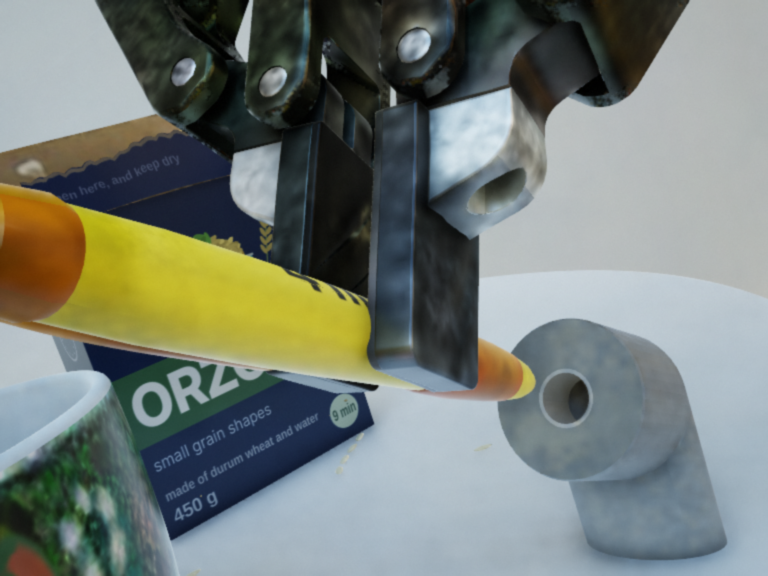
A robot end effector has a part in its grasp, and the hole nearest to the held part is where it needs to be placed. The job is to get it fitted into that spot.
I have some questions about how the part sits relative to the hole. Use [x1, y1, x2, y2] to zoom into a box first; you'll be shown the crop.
[440, 270, 670, 500]
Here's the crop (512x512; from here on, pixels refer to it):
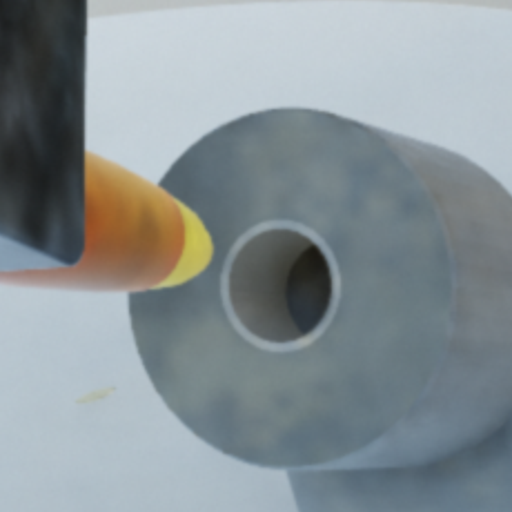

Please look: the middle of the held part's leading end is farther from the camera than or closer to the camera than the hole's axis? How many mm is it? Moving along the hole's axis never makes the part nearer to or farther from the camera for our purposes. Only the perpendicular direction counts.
farther, 1 mm

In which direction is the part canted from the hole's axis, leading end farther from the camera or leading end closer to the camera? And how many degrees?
farther, 11°

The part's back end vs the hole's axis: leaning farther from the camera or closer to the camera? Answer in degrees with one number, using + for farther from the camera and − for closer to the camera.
-11

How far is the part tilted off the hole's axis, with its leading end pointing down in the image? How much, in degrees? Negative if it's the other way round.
+2

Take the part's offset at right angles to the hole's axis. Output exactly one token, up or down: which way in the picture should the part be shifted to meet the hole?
down

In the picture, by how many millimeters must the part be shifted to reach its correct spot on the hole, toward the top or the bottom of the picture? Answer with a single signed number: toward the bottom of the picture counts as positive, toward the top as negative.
+2 mm

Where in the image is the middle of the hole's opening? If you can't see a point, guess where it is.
[279, 285]

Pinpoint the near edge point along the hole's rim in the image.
[331, 293]

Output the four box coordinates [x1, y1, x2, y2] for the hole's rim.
[228, 228, 331, 342]

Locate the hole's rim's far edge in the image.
[228, 277]

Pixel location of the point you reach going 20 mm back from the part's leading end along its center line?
[111, 230]

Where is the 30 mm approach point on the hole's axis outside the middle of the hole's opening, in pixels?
[122, 264]

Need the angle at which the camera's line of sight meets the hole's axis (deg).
27°

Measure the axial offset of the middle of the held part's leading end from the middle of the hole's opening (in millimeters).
18 mm

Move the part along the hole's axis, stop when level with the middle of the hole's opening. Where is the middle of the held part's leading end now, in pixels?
[276, 263]
